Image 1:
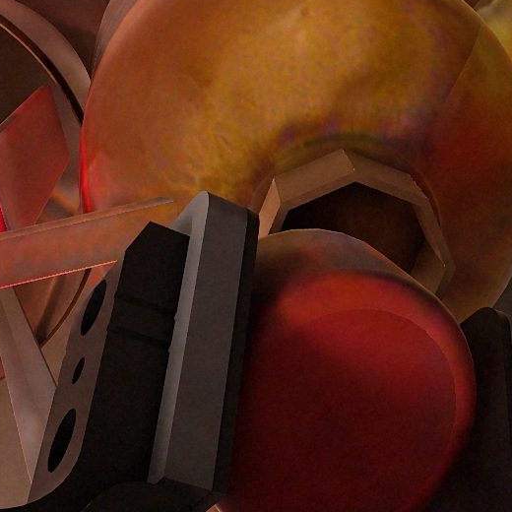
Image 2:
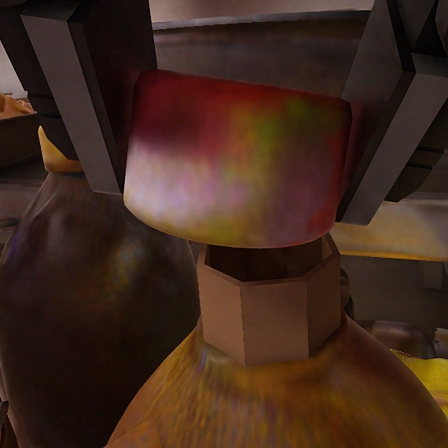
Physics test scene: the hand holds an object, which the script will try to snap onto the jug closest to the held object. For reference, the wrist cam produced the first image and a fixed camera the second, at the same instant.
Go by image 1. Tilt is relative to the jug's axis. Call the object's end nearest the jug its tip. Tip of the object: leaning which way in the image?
Left
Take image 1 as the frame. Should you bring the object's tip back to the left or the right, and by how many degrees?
The right, 12°
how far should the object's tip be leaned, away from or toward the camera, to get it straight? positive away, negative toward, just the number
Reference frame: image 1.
+4°
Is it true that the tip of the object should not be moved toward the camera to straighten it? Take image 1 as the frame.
Yes
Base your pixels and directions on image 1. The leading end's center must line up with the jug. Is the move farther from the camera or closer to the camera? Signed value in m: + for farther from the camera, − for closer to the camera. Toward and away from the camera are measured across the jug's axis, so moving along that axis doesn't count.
-0.0041
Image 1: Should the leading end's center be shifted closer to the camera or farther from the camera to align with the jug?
closer
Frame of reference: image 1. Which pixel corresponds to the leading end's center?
(294, 354)
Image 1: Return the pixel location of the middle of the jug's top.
(355, 272)
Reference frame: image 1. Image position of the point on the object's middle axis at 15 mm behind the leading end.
(330, 399)
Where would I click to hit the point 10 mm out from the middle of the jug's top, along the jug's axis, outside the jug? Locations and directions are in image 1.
(364, 294)
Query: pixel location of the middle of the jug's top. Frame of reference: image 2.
(267, 245)
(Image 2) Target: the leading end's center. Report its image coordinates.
(231, 209)
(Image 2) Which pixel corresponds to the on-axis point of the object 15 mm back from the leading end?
(244, 124)
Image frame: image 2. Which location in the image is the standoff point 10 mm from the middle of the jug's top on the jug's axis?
(265, 200)
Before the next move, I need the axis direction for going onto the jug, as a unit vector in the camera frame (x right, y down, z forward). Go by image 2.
[0.05, 0.97, 0.23]
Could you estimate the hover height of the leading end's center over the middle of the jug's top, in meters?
0.0129
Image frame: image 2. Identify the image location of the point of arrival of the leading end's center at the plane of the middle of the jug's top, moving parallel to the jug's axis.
(236, 275)
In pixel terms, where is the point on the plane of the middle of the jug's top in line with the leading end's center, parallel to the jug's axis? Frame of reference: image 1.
(288, 321)
